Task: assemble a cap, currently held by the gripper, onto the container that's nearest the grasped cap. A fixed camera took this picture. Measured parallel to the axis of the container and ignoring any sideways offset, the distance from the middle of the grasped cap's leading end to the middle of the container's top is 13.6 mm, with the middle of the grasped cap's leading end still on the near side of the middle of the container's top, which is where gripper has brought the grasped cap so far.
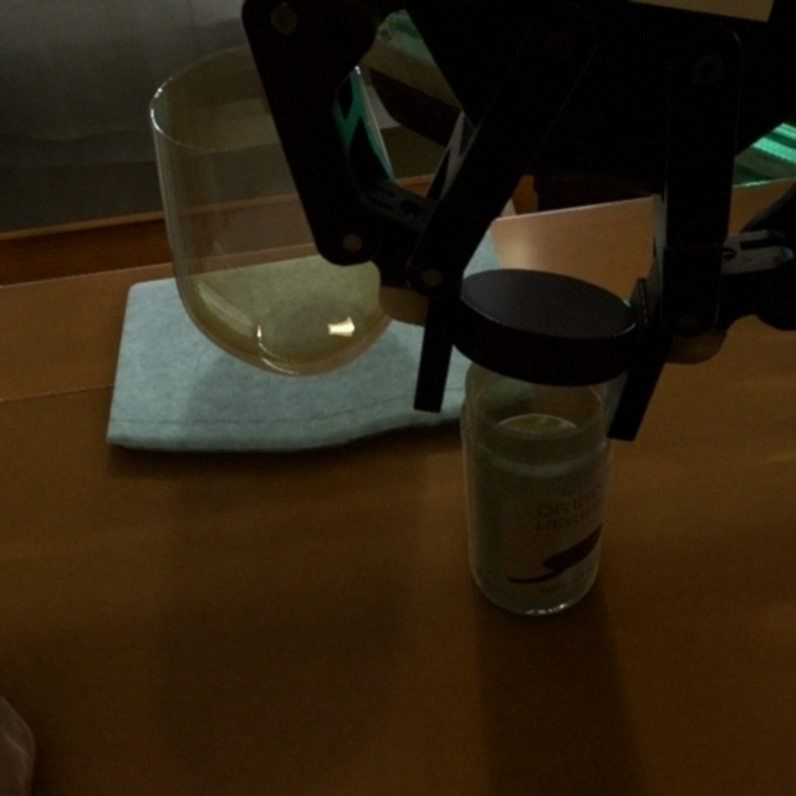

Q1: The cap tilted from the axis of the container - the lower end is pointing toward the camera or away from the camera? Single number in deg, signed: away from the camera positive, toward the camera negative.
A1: -21
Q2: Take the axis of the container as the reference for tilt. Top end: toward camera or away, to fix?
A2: toward
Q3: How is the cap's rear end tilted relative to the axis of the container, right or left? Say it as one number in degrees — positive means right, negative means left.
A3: 9
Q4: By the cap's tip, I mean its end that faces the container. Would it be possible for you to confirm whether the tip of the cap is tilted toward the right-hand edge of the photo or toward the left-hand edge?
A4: It is tilted toward the left-hand edge.
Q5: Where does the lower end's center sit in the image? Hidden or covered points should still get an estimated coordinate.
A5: x=537, y=345
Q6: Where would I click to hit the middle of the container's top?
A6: x=538, y=383
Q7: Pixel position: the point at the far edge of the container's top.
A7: x=540, y=331
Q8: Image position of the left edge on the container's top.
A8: x=464, y=381
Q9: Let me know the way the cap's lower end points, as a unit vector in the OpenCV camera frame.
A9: [-0.11, 0.87, 0.47]
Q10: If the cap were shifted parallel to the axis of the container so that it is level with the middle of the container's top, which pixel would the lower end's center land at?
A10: x=535, y=383
